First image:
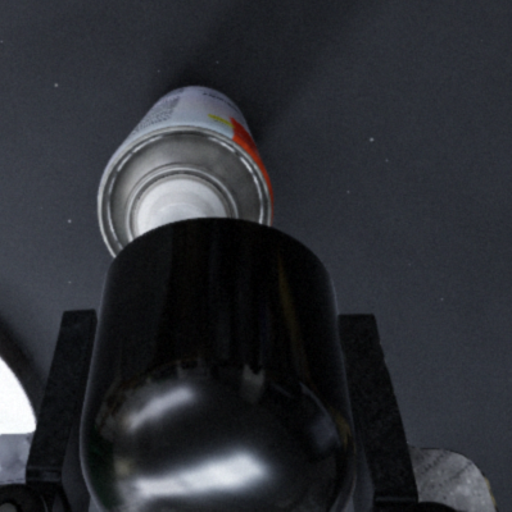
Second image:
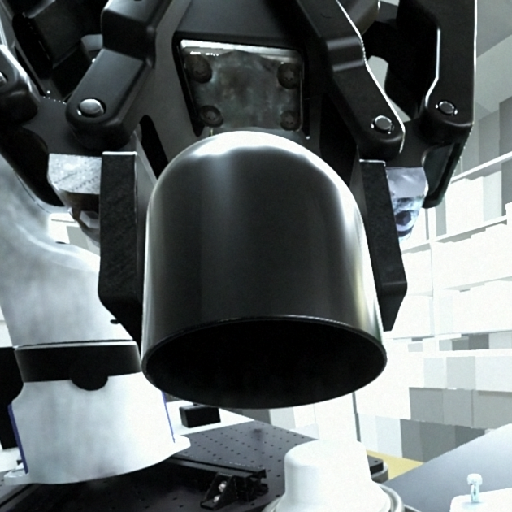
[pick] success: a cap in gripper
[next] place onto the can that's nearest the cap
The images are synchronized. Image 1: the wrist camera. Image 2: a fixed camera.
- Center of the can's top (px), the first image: (180, 236)
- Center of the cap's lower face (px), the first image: (217, 301)
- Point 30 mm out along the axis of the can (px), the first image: (173, 280)
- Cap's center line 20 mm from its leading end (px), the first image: (216, 377)
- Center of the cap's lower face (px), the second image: (275, 376)
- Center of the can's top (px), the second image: (324, 448)
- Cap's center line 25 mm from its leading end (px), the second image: (267, 283)
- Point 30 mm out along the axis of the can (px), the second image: (308, 305)
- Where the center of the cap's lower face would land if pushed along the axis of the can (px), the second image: (284, 441)
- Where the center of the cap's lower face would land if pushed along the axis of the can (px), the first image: (216, 277)
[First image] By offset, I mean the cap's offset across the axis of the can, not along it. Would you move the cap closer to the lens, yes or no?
Yes
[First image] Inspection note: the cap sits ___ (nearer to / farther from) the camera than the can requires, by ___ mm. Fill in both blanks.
Farther from, 10 mm
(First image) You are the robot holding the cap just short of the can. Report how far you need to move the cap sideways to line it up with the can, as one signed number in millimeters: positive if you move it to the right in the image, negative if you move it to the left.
-10 mm
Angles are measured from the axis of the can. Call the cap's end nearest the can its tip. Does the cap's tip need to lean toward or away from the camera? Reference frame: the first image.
It needs to lean away from the camera.
